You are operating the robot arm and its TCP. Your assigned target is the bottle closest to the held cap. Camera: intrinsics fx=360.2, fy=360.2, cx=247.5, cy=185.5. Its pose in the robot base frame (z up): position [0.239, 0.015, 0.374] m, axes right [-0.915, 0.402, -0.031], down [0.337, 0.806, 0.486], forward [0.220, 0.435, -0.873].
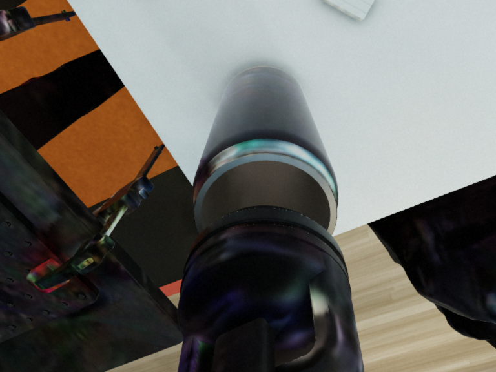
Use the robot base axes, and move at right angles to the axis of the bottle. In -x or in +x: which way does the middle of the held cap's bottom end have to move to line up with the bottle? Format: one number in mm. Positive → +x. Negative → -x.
-5.0

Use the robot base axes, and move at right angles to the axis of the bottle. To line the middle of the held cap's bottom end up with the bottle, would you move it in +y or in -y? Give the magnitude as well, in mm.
-y, 11.9 mm

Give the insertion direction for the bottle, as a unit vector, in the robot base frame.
[0.00, 0.00, -1.00]

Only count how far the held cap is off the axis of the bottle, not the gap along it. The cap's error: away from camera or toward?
Away from the camera.

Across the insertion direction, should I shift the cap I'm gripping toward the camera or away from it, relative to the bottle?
I should shift it toward the camera.

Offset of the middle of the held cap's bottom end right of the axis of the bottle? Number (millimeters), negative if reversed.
-0.3

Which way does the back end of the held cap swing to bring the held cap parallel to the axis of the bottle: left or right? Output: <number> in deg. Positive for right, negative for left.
+1
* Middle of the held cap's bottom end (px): (265, 264)
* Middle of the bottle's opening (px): (264, 219)
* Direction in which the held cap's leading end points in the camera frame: [0.05, -0.47, 0.88]
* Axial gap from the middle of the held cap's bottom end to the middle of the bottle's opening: 21.5 mm
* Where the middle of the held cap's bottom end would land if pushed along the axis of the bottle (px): (264, 238)
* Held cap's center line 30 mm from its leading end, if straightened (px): (265, 310)
